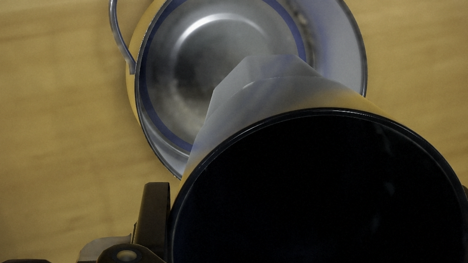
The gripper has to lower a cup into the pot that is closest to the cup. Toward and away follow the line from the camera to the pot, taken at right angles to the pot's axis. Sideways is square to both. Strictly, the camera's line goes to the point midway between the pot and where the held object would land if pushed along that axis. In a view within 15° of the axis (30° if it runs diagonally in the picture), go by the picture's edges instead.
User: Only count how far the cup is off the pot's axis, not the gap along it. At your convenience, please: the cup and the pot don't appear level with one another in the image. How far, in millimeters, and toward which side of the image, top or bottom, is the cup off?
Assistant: Toward the bottom, 8 mm

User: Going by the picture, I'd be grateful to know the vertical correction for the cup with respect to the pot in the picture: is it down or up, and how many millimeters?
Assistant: Up, 8 mm

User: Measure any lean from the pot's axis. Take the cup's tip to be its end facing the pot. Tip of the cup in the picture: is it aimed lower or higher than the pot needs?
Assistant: higher

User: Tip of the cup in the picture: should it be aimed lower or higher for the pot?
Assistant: lower

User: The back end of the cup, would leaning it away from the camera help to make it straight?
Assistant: Yes

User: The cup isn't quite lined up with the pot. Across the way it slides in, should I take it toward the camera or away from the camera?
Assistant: toward
